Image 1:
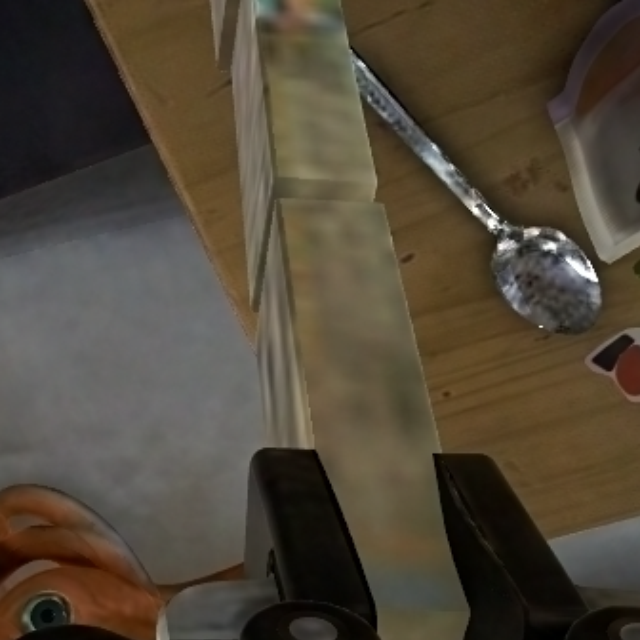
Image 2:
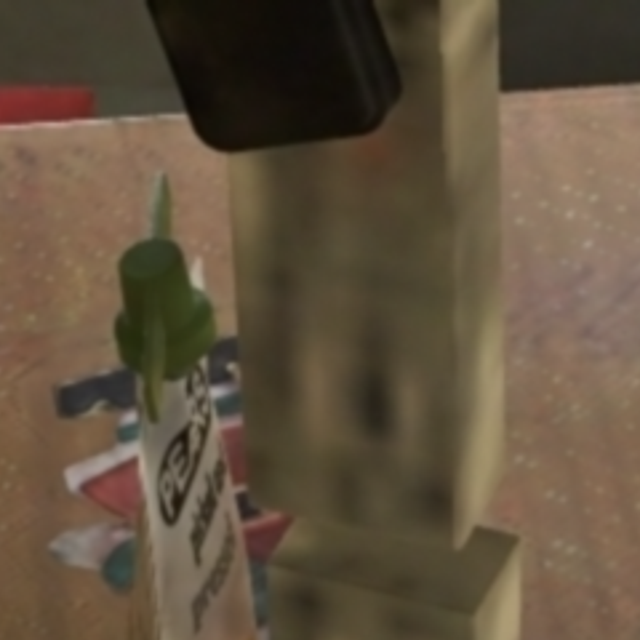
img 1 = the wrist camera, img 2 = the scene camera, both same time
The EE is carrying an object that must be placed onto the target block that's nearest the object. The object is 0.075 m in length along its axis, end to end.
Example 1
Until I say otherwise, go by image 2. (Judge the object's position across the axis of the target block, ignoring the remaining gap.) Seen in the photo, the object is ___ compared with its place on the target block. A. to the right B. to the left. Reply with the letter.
B
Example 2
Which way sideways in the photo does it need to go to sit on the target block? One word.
right
